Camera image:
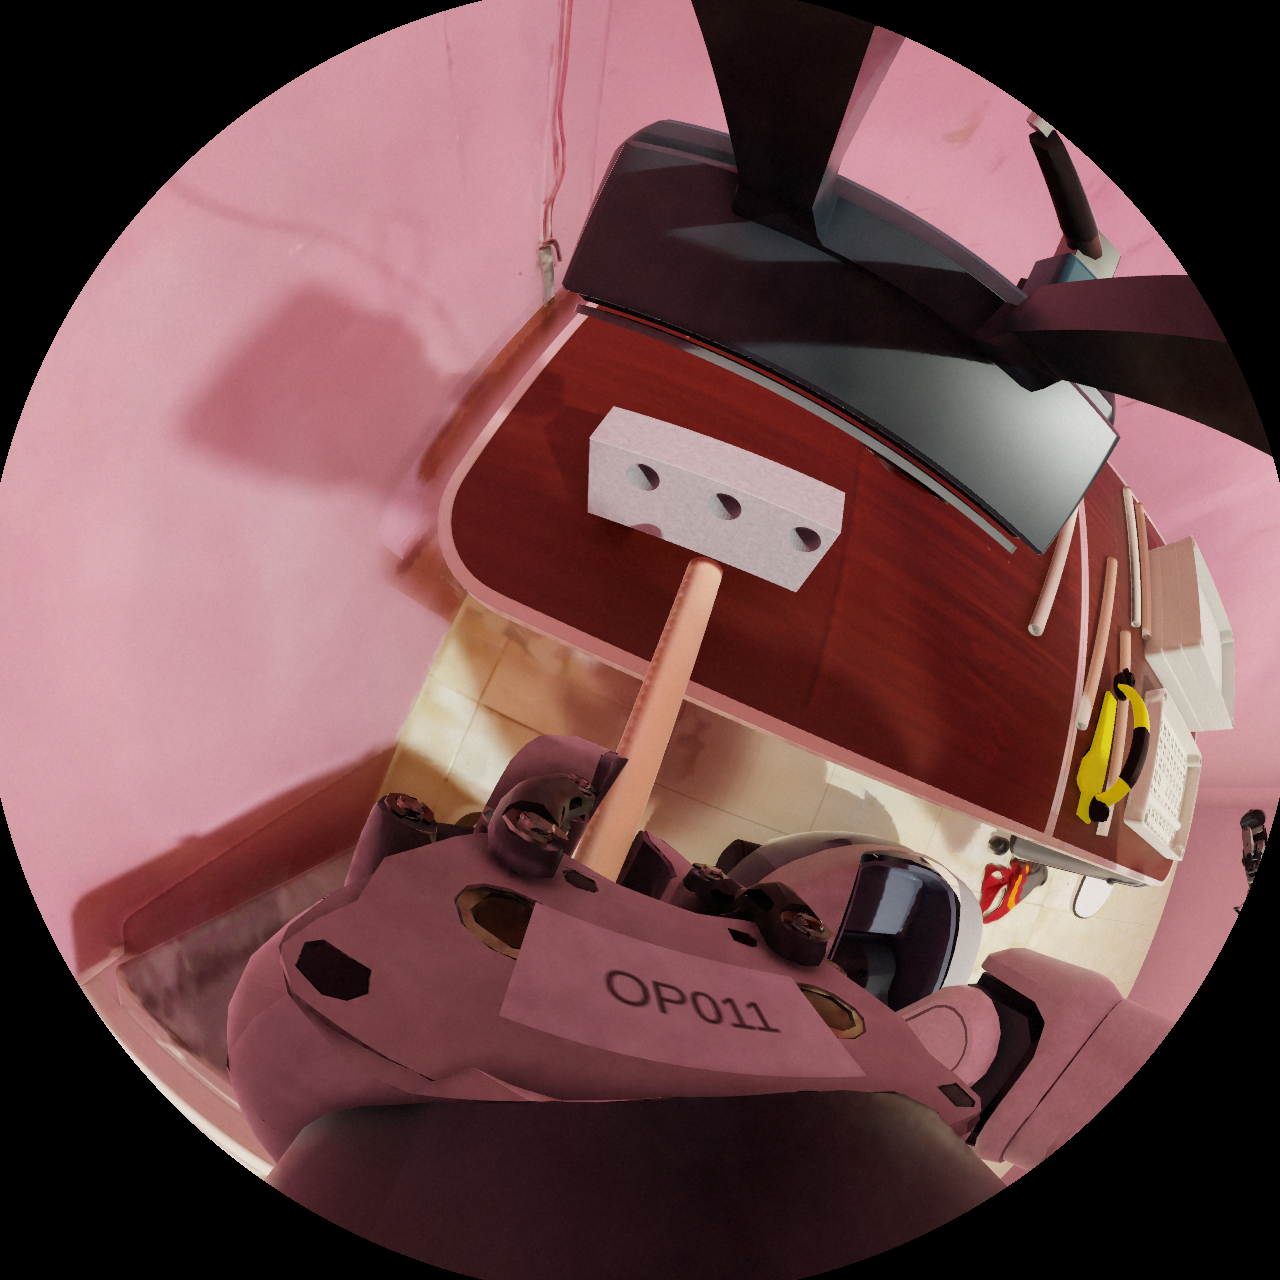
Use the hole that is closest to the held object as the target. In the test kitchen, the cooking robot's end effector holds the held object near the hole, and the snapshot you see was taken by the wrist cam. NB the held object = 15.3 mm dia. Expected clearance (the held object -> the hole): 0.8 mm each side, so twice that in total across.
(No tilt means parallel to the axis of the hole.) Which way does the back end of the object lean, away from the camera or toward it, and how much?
Toward the camera, 6 degrees.
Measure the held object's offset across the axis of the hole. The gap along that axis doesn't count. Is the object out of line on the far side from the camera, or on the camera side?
On the far side from the camera, 4.9 mm.
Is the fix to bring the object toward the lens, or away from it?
Toward the lens, 4.9 mm.
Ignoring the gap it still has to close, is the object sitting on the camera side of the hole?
No
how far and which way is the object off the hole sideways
2.0 mm right
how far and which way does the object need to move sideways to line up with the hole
2.0 mm left
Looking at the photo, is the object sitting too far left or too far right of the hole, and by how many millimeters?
Too far right, 2.0 mm
